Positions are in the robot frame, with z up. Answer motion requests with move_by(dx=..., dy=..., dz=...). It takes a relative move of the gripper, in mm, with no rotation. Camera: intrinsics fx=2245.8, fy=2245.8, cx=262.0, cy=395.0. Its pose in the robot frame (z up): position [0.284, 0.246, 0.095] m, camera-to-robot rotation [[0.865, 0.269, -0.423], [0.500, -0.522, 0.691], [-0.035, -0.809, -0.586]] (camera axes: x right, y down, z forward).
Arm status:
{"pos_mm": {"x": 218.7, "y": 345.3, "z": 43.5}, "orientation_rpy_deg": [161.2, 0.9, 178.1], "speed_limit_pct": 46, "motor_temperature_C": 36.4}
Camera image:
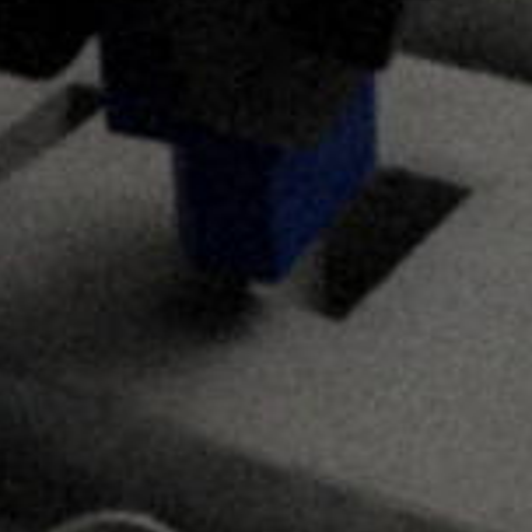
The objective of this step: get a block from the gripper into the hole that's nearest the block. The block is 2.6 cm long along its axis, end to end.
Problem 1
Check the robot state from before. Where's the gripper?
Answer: {"x": 218.7, "y": 345.3, "z": 43.5}
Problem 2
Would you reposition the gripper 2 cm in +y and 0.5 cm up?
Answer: move_by(dx=0.0, dy=20.0, dz=5.0)
